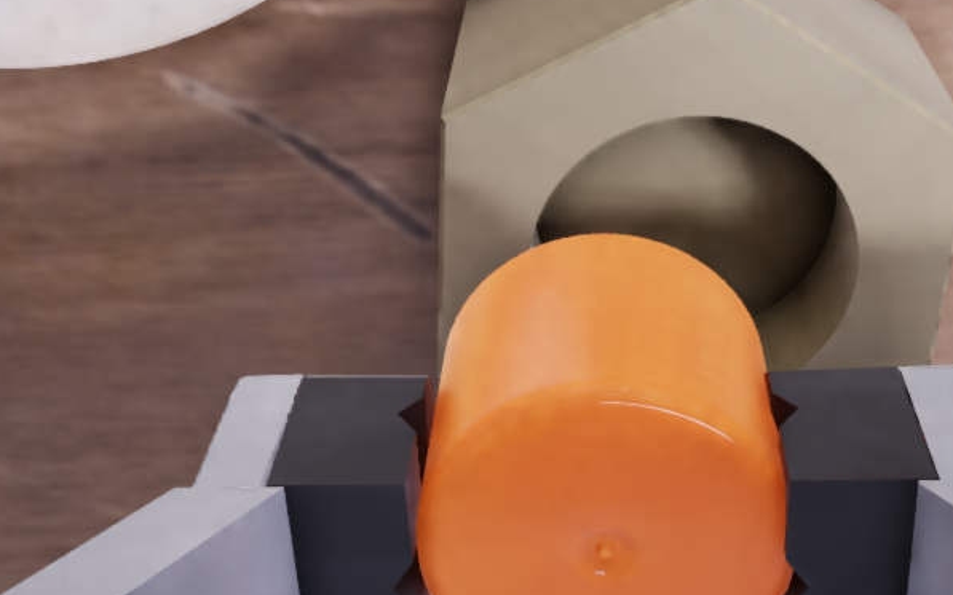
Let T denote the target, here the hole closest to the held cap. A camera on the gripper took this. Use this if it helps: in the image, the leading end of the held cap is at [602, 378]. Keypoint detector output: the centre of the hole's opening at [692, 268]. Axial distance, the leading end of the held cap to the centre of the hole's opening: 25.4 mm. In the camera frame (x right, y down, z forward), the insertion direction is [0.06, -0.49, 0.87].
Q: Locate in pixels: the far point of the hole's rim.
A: [701, 405]
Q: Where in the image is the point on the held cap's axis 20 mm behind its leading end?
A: [604, 518]
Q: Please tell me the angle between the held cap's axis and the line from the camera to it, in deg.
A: 30°
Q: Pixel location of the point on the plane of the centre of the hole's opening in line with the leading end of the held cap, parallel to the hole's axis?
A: [599, 240]
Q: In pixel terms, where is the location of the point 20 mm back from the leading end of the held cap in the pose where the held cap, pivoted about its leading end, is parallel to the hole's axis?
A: [605, 526]
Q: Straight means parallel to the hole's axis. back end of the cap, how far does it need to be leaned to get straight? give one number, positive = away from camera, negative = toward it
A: +2°
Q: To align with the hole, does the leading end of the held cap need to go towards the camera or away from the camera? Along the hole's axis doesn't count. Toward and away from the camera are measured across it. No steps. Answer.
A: Away
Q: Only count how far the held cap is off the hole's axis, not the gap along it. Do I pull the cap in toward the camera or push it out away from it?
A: Push it out away from the camera, 3.9 mm.
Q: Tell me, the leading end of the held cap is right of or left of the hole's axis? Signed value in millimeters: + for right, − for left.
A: -8.8
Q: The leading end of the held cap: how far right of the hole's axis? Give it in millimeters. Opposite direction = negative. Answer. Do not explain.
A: -8.8
